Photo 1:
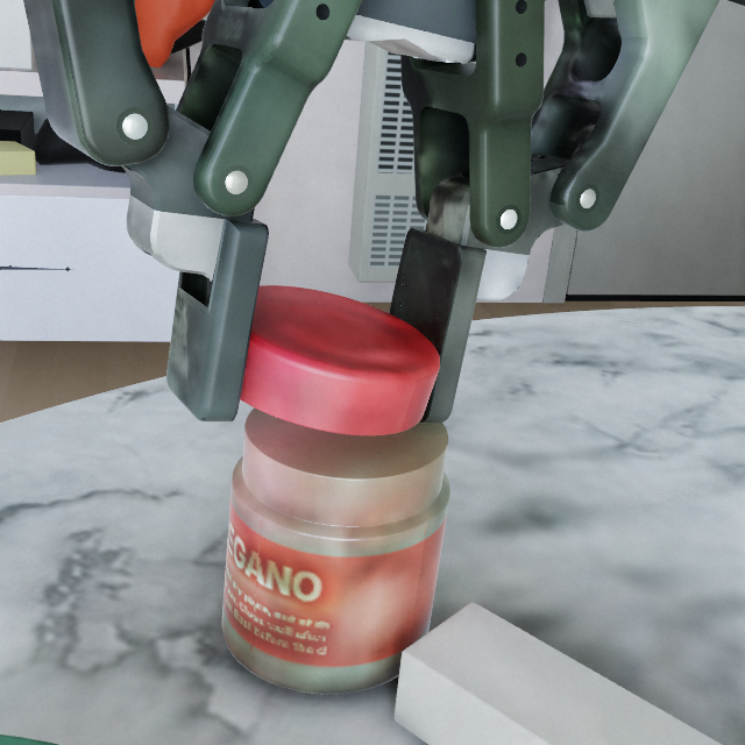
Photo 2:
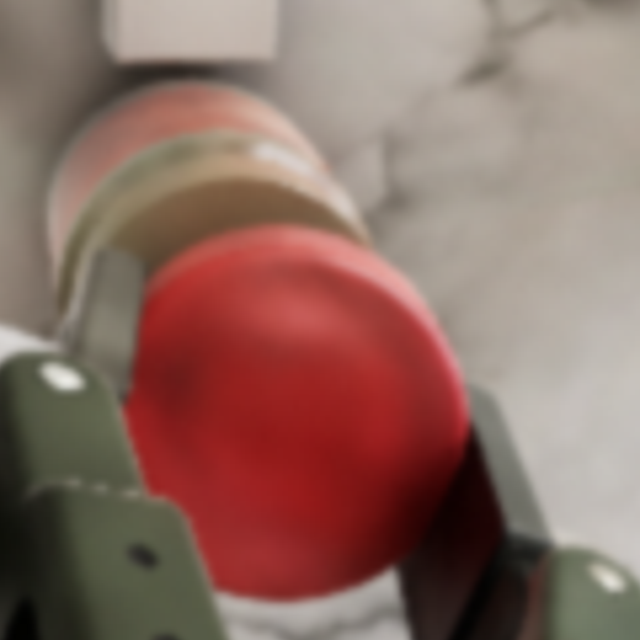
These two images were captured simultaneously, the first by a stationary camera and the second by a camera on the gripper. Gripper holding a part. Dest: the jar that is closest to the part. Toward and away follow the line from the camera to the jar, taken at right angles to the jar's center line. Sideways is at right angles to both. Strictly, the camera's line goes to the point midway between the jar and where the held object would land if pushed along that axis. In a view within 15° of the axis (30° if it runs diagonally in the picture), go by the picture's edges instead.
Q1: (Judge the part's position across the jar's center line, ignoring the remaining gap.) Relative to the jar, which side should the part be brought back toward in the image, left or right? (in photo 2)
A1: Left

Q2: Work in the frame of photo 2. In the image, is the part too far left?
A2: No

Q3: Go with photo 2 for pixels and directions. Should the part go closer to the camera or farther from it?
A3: Closer

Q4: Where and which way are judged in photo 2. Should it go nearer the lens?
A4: Yes

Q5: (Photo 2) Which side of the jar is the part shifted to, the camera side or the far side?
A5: The far side, 6.7 mm.

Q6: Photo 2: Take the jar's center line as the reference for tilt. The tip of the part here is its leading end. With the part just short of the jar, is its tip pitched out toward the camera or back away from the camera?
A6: Back away from the camera

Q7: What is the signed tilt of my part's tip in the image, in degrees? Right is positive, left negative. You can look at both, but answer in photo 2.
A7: 4.8°
